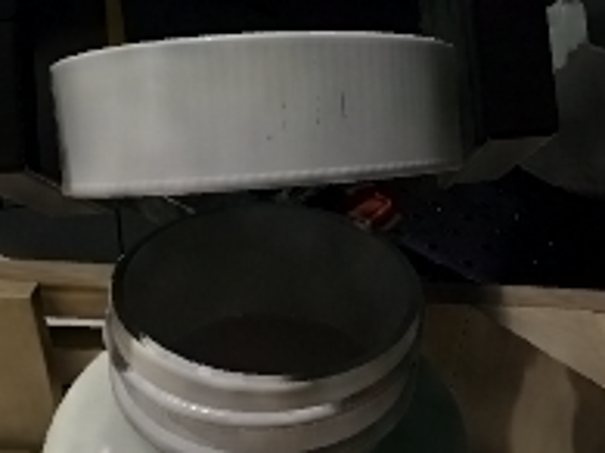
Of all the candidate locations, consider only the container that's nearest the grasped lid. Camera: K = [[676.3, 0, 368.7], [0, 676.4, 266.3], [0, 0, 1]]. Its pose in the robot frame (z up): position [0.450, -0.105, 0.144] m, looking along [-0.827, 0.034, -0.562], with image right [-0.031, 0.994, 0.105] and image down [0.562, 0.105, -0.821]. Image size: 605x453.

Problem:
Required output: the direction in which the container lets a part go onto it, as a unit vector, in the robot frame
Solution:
[0.00, 0.00, -1.00]

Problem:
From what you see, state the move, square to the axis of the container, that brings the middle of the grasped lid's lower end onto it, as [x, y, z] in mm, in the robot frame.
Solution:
[-0.3, 0.0, 0.0]

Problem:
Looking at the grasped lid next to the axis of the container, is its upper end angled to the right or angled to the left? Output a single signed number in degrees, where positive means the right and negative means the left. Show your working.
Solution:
Leading end at (272, 178)
10 mm back along its center line: (263, 78)
If it were straight, that would be at (274, 84)
The difference has a component of 12.2 px to the left
At about 10.35 px/mm, that's 12.2 / 10.35 = 1.2 mm
Its upper end leans asin(1.2 / 10) = 7° that way, so its leading end points to the right
Answer: -7

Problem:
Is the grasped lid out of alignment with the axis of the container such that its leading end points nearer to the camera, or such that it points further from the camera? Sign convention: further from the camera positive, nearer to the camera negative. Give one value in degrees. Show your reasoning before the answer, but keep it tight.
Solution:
If it were straight, the grasped lid would be seen about 63° from end-on
It's seen about 88° from end-on
Its upper end leans 88 - 63 = 25° further from the camera, so its leading end points nearer to the camera
Answer: -25

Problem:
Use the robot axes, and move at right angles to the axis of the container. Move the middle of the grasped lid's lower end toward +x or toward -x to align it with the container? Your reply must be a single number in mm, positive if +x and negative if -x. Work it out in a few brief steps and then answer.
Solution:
Move to the right ≈ 0.0 mm, along [-0.14, 0.99, 0.00]
Move further from the camera ≈ 0.3 mm, along [-0.99, -0.14, 0.00]
x: 0.0 × -0.14 + 0.3 × -0.99 = -0.3 mm
Answer: -0.3

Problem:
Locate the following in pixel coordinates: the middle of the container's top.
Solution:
(269, 275)

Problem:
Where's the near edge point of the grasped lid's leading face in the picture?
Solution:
(256, 189)

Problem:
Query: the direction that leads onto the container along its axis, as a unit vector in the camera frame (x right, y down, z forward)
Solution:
[-0.11, 0.82, 0.56]

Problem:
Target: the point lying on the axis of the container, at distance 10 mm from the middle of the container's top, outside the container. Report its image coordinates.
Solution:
(271, 198)

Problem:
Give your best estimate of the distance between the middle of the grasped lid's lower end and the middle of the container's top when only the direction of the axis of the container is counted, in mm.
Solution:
12.6

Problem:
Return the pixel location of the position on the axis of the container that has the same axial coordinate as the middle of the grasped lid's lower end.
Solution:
(272, 177)

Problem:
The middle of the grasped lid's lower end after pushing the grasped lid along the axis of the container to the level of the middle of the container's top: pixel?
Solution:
(269, 277)
